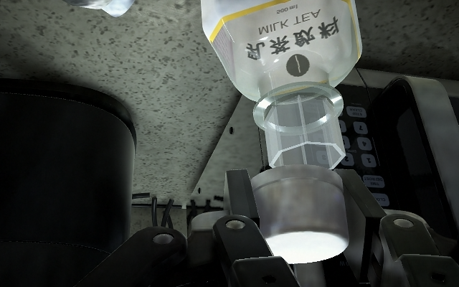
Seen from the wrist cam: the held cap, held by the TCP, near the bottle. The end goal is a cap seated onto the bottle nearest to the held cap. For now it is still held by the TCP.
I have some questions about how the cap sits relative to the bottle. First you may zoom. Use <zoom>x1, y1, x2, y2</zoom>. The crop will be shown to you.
<zoom>190, 87, 390, 287</zoom>
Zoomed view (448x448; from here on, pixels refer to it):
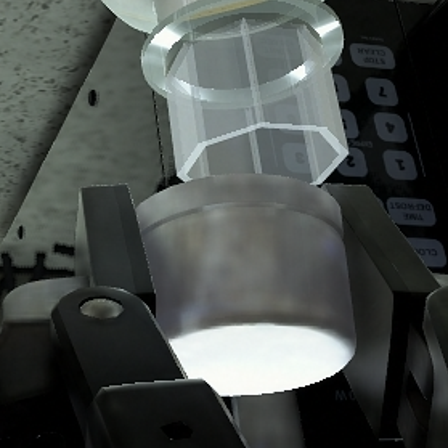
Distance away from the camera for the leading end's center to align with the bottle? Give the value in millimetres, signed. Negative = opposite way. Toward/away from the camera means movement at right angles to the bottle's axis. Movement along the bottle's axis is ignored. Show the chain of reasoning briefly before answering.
Leading end at [232, 220], bottle at [262, 165]
Gap along the axis ≈ 10.3 mm
Pushed straight on, it lands at [222, 159]
Its miss has a component of 11.4 px towards the camera
Scale that way ≈ 2.98 px/mm
Offset = 11.4 / 2.98 = 3.8 mm
So: 3.8
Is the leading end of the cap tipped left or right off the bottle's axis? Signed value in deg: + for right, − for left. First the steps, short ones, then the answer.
Leading end at [232, 220]
20 mm back along its center line: [244, 351]
If it were straight, that would be at [252, 350]
The difference has a component of 8.2 px left
At about 7.21 px/mm, that's 8.2 / 7.21 = 1.1 mm
Its back end leans asin(1.1 / 20) = 3° that way, so its leading end points right
So: 3
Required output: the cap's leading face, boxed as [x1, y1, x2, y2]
[125, 172, 340, 262]
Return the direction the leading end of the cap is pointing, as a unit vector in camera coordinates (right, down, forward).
[-0.02, -0.87, 0.50]
